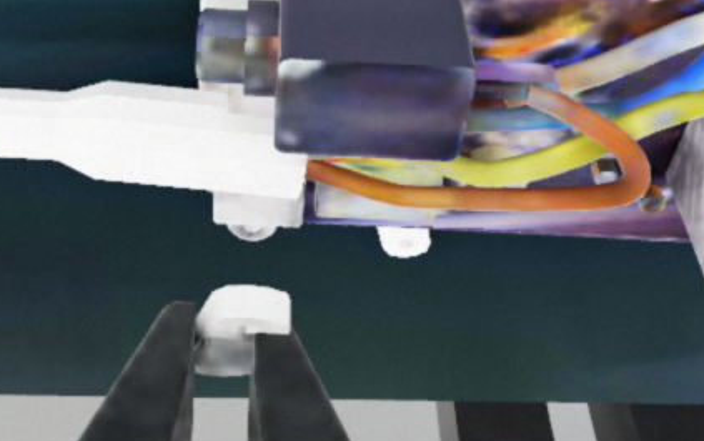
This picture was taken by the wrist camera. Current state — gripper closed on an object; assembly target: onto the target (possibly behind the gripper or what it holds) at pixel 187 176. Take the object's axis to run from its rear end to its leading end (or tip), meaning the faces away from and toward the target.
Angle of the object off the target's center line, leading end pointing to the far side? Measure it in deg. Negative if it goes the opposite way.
-14
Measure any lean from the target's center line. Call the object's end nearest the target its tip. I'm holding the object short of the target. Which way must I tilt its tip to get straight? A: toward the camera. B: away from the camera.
B
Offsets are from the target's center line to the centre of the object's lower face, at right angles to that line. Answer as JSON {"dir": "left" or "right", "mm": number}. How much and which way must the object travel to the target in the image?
{"dir": "left", "mm": 6.5}
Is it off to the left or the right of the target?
right
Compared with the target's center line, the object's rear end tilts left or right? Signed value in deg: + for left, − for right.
-1
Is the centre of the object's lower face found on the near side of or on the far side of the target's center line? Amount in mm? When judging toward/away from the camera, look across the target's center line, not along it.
far side, 0.5 mm
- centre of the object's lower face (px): [234, 319]
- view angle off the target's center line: 51°
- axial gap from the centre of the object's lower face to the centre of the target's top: 17.6 mm
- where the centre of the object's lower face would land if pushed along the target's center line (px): [242, 183]
